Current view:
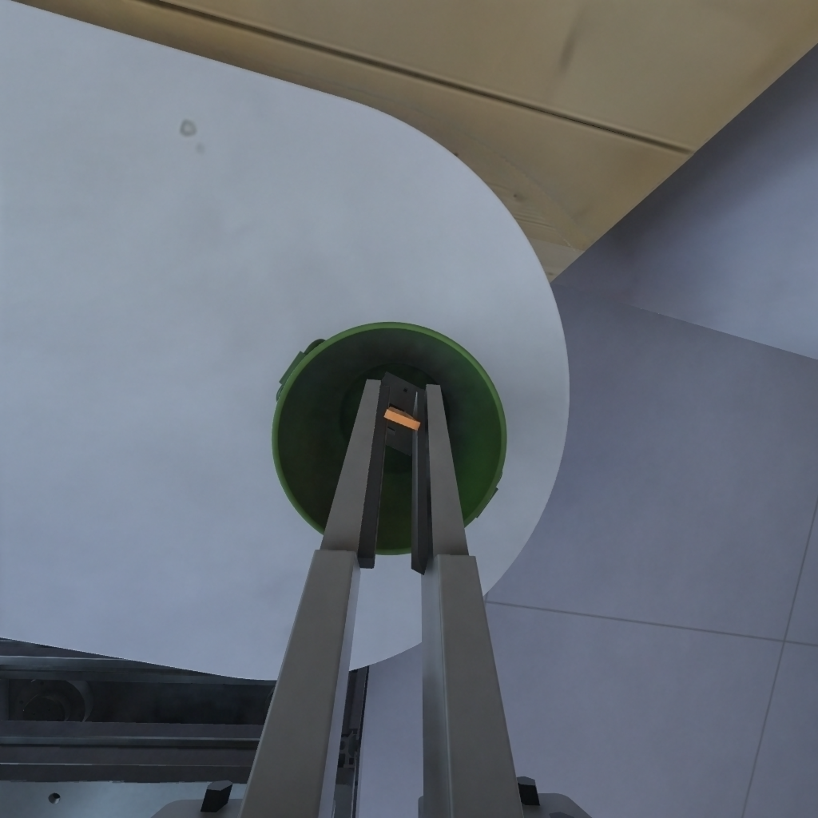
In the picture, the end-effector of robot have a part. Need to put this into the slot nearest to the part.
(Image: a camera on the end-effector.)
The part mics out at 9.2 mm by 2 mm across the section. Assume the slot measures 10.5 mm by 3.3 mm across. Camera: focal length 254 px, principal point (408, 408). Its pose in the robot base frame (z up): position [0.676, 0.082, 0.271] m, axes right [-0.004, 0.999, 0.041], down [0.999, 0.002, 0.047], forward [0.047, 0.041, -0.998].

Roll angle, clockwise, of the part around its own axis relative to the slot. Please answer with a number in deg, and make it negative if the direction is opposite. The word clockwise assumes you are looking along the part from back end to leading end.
-4
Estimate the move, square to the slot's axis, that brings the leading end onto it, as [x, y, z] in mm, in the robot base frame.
[-0.8, -0.8, 0.0]
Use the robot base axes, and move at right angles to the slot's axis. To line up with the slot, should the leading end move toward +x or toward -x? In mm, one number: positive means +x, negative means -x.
-0.8
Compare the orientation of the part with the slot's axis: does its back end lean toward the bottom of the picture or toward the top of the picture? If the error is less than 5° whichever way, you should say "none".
none
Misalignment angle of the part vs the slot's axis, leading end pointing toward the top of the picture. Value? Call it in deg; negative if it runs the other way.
-2
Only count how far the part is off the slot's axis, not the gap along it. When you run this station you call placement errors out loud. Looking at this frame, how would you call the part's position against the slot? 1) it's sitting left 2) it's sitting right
2
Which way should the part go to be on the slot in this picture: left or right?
left
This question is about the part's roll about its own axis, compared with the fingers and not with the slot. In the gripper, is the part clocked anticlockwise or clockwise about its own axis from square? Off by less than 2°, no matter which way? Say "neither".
Clockwise
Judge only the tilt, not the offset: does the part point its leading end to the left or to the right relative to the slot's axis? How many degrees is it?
1° left
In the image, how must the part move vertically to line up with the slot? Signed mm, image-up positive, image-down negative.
+0.8 mm
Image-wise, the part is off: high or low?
Low
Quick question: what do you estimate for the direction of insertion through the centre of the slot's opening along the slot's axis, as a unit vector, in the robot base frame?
[0.00, 0.00, -1.00]
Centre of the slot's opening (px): (396, 409)
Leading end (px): (397, 411)
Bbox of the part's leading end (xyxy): [389, 406, 406, 416]
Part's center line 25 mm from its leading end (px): (398, 413)
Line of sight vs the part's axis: 2°
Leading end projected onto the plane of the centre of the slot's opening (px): (397, 411)
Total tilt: 2°
